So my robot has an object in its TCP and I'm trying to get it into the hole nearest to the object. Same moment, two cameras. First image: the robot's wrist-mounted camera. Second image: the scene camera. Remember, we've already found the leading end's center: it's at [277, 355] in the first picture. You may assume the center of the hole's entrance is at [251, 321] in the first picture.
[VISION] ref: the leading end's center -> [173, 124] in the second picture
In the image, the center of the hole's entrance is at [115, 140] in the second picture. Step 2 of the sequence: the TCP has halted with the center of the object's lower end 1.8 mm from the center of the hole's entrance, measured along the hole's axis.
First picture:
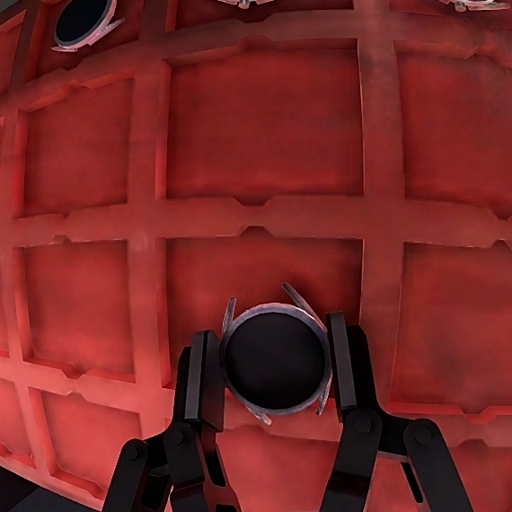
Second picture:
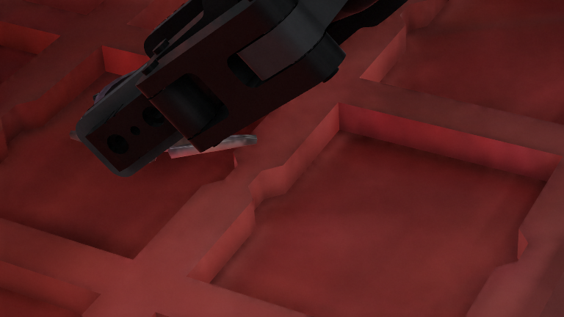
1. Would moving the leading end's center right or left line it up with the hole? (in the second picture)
Left

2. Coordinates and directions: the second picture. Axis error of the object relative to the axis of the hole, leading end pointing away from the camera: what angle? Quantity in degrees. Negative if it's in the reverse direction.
-4

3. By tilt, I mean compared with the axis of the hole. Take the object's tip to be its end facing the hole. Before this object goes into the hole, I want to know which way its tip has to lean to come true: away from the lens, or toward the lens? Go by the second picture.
Away from the lens

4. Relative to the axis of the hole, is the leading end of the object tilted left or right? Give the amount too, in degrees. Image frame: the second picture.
Right, 1°
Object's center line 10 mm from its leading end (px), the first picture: [274, 362]
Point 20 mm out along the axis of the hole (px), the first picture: [237, 333]
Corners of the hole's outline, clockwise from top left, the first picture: [154, 227], [365, 227], [351, 418], [161, 395]
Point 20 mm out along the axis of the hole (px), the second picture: [106, 85]
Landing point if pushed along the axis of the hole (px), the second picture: [173, 129]
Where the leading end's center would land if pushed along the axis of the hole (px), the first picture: [278, 354]

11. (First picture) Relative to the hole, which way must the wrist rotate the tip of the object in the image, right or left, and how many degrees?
Right, 3 degrees
